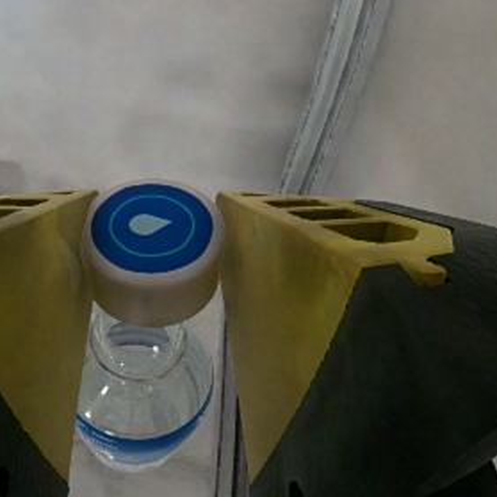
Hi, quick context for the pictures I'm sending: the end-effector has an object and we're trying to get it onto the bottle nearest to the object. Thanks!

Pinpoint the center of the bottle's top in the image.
[140, 314]
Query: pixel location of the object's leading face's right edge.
[219, 271]
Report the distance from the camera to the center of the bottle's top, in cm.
10.2 cm
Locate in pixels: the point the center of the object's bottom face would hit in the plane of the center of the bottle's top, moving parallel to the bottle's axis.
[147, 316]
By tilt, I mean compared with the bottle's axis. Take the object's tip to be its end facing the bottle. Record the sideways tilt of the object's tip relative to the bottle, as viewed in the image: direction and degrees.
Right, 4°
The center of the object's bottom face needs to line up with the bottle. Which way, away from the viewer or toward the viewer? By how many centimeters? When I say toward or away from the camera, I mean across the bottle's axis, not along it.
Away, 0.05 cm
